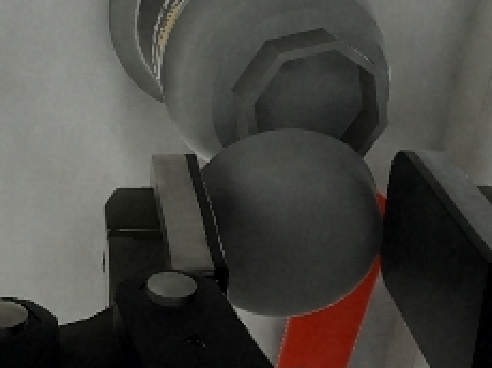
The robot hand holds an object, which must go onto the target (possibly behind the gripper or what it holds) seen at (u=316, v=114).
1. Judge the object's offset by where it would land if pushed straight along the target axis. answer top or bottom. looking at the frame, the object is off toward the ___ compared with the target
bottom
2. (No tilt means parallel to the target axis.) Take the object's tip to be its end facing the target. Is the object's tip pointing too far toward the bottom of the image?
No
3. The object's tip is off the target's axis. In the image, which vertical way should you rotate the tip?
Down
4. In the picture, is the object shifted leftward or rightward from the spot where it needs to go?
It's shifted leftward.
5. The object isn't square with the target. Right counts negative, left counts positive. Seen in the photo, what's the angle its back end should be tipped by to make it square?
-6°
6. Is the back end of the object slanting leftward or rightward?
It slants leftward.
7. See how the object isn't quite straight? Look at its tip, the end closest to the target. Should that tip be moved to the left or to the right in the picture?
Left
